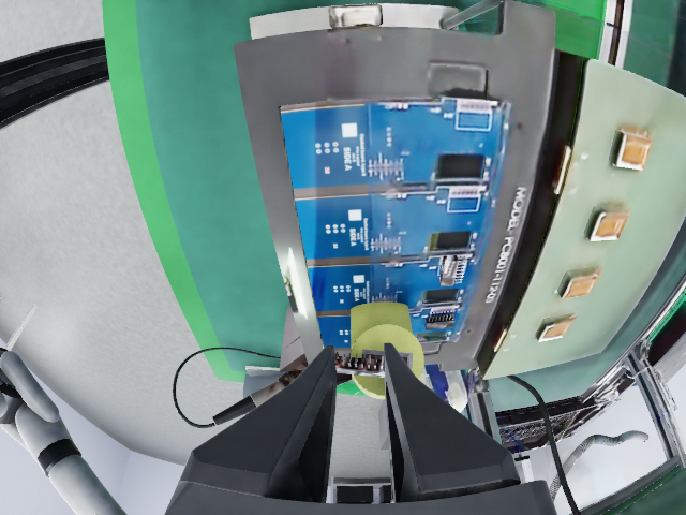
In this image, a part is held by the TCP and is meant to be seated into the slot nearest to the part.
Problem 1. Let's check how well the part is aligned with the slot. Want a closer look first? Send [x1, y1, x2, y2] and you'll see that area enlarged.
[280, 280, 440, 440]
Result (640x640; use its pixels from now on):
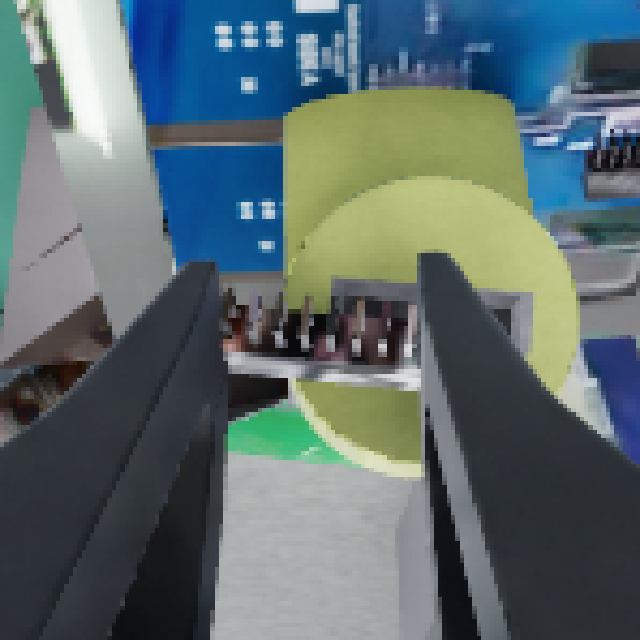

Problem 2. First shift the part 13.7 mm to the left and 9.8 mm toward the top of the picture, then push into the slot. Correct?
No. That move goes the wrong way. Tilt the part's rear end 6 deg toward the bottom of the picture, pivoting on its leading end. Move the part 13.7 mm to the right and 9.8 mm toward the top of the picture. Then guide it straight in.

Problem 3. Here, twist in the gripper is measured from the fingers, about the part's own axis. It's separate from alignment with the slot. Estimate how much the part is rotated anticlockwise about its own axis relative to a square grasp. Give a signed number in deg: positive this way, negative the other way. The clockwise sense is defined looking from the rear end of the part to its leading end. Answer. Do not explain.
-7
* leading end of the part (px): (323, 359)
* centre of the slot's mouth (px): (430, 316)
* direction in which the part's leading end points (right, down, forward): [0.09, 0.59, 0.80]
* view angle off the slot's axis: 12 deg
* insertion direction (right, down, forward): [0.06, 0.50, 0.86]
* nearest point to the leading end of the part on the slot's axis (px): (448, 266)
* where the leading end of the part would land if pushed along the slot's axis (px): (326, 394)
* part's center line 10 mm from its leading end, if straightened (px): (322, 342)
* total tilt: 6 deg
